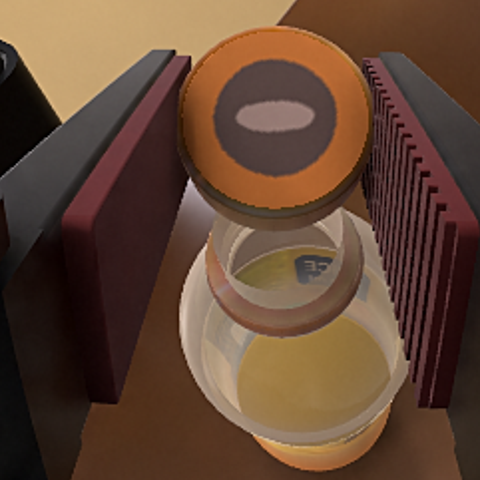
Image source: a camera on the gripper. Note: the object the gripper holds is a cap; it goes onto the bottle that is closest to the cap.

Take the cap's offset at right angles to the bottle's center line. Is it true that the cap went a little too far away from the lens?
Yes
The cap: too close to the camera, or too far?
Too far
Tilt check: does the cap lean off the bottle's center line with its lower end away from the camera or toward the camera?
Away
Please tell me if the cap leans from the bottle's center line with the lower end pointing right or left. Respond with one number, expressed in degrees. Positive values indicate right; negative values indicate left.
-2
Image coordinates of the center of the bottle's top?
[282, 250]
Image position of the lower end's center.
[275, 139]
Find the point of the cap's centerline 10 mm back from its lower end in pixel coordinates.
[275, 123]
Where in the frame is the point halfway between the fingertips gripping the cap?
[275, 114]
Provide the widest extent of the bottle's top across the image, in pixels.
156 px
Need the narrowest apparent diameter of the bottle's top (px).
142 px
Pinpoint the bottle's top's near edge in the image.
[297, 324]
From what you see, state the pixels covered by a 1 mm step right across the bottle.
4.7
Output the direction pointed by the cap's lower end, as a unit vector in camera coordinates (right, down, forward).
[-0.02, 0.17, 0.98]
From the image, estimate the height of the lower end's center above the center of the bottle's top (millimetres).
33 mm
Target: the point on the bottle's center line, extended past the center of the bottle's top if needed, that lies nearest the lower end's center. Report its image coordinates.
[265, 177]
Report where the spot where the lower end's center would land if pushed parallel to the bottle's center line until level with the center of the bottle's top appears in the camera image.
[289, 218]
